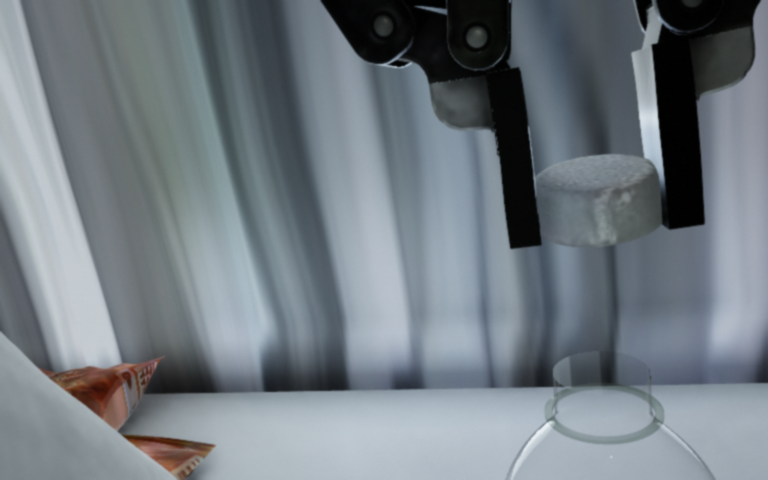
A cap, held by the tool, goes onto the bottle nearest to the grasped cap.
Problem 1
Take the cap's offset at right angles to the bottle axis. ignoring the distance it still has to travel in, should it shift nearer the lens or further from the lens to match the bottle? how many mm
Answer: nearer the lens, 1 mm
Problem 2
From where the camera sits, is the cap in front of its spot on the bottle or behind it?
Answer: behind
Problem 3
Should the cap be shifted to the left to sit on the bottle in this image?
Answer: Yes
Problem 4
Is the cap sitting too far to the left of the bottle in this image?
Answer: No
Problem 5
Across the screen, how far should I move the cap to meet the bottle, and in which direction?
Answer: 2 mm to the left
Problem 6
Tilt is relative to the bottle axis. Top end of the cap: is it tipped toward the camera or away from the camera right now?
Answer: toward
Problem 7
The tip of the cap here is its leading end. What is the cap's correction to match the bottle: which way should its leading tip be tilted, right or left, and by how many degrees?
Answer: Left, 2 degrees
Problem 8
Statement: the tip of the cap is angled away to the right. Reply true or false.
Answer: true
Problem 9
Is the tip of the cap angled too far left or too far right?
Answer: Too far right
